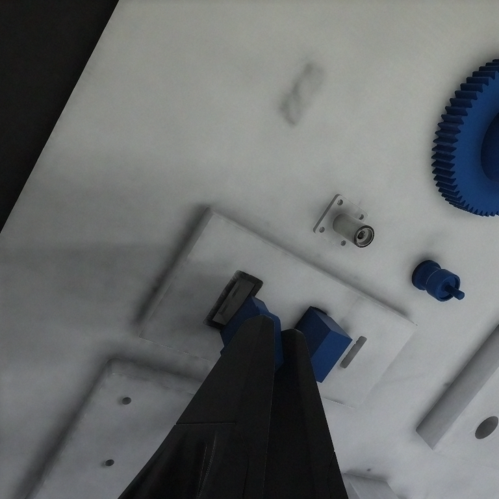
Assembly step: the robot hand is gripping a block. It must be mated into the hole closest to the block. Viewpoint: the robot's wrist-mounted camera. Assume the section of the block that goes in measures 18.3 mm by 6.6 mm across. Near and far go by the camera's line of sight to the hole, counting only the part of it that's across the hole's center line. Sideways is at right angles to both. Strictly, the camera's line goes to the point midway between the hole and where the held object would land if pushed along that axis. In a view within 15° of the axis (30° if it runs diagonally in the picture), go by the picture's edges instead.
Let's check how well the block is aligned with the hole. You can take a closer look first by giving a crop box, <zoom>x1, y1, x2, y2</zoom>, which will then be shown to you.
<zoom>180, 250, 300, 370</zoom>
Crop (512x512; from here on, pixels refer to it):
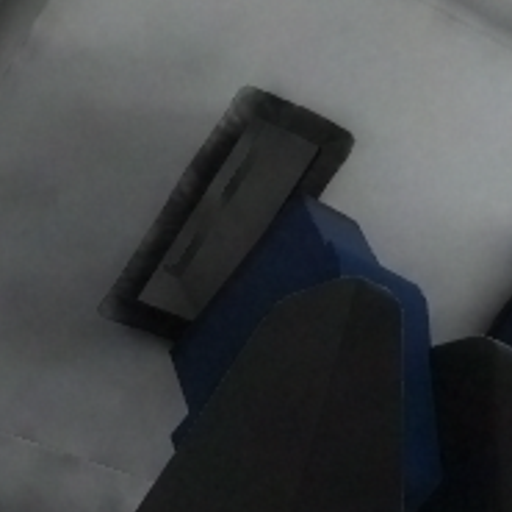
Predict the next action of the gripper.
Swing the block's back end 5 degrees to the right and 2 degrees nearer to the camera, pivoting on its leading end. Roll it 3 degrees anticlockwise, as seen from its back end. Shift the block 4.2 mm nearer to the camera. Then push it straight in.
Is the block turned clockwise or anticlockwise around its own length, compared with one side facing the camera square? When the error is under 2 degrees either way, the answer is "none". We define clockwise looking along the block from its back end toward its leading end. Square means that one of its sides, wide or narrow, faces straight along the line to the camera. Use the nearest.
anticlockwise
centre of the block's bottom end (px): (262, 286)
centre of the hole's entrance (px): (229, 225)
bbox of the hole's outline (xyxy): [133, 114, 325, 331]
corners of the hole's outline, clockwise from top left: (254, 114), (325, 148), (206, 331), (133, 302)
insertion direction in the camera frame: [-0.33, -0.38, 0.87]
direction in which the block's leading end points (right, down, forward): [-0.27, -0.45, 0.85]
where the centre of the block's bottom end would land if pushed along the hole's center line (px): (247, 261)
